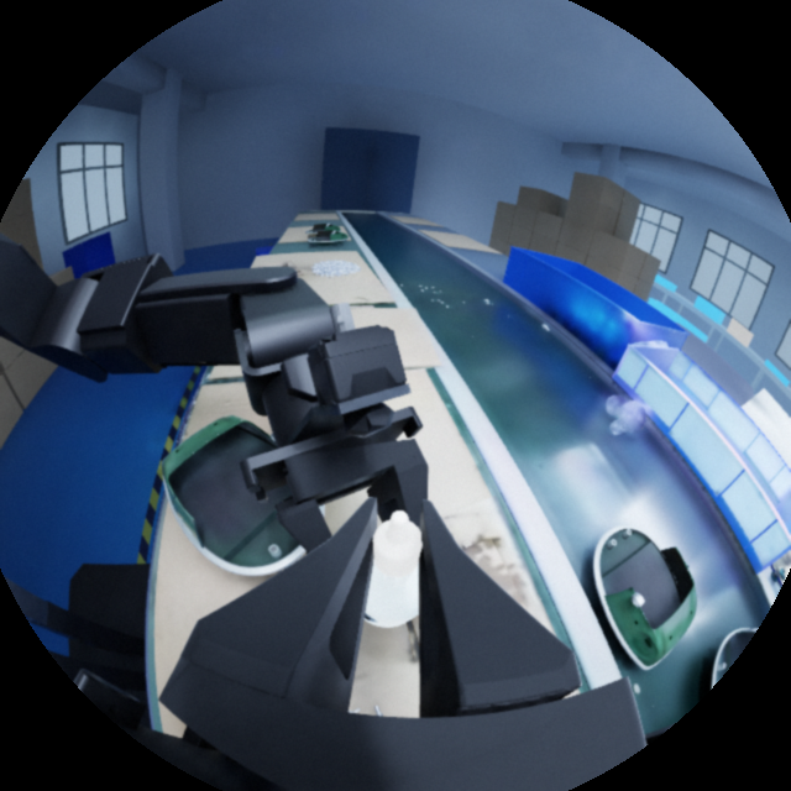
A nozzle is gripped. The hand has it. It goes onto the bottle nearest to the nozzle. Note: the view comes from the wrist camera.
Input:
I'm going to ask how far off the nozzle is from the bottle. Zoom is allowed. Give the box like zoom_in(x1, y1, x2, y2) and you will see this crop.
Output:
zoom_in(320, 490, 450, 620)
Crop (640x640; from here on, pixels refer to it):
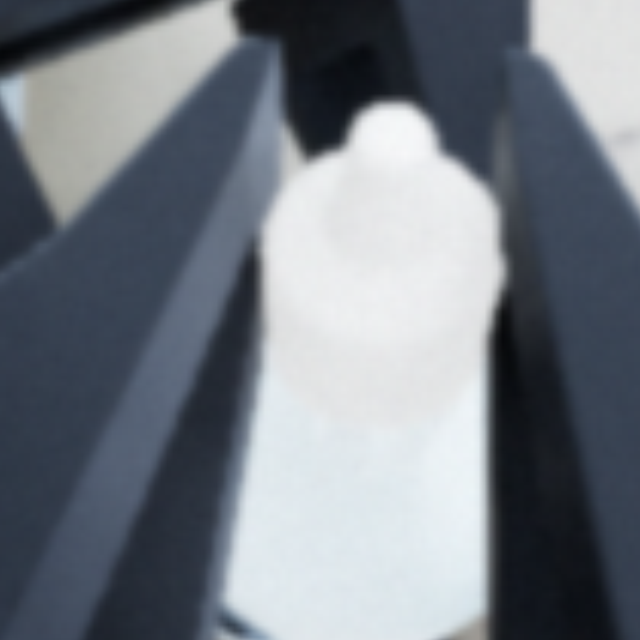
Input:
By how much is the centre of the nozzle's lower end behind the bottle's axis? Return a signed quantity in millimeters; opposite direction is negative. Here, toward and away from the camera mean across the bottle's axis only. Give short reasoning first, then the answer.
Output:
Bottom at [377, 329], bottle at [395, 373]
Gap along the axis ≈ 21.5 mm
Pushed straight on, it lands at [352, 403]
Its miss has a component of 42.1 px toward the viewer
Scale that way ≈ 10.05 px/mm
Offset = 42.1 / 10.05 = 4.2 mm
=> -4.2
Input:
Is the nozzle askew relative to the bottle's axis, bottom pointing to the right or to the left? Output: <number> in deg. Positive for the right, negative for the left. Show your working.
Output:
Bottom at [377, 329]
30 mm back along its center line: [377, 168]
If it were straight, that would be at [430, 170]
The difference has a component of 50.5 px to the left
At about 16.71 px/mm, that's 50.5 / 16.71 = 3.0 mm
Its back end leans asin(3.0 / 30) = 6° that way, so its bottom points to the right
=> 6
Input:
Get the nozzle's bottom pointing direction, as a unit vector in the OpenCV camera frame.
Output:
[0.00, 0.77, 0.64]
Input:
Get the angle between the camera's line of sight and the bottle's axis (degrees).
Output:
19°
